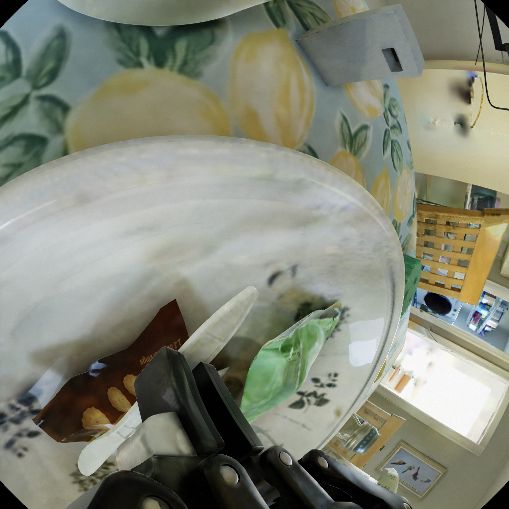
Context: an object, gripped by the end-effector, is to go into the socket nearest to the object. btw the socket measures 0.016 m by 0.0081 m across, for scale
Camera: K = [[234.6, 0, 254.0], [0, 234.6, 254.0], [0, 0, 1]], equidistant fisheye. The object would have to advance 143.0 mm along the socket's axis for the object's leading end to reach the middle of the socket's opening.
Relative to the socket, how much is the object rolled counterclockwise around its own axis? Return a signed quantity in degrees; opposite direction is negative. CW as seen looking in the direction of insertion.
5

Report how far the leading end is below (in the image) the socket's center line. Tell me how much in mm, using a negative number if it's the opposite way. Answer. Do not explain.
-0.3

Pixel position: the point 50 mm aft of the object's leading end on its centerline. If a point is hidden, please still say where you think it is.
(164, 388)

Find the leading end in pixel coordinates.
(255, 288)

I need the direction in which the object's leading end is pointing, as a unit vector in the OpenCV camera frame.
[0.66, -0.75, 0.05]

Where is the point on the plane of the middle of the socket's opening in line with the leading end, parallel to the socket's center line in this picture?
(392, 59)

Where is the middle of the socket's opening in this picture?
(392, 60)
